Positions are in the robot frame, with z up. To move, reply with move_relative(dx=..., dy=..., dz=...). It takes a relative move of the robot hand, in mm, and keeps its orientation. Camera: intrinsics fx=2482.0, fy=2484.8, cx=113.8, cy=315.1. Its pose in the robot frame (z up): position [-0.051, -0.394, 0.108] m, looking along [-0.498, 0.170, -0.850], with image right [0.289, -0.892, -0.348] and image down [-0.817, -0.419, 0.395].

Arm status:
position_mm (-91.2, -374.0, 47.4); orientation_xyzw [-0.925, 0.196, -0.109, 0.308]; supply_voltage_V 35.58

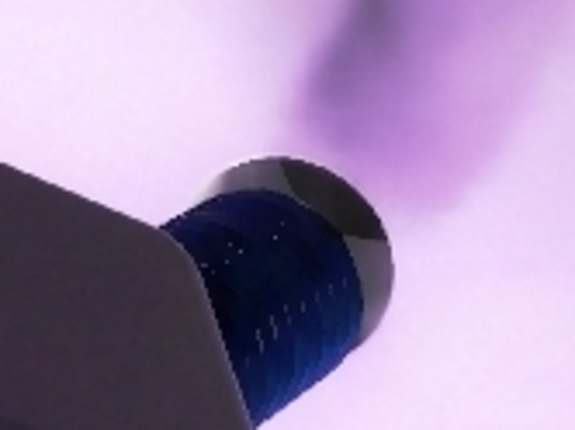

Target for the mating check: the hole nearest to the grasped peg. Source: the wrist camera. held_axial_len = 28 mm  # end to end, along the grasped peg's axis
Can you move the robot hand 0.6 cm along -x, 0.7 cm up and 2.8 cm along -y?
move_relative(dx=-6.0, dy=-28.0, dz=7.0)
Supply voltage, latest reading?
35.58 V
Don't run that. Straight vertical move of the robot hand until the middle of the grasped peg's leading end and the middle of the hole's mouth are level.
move_relative(dx=0.0, dy=0.0, dz=-7.1)
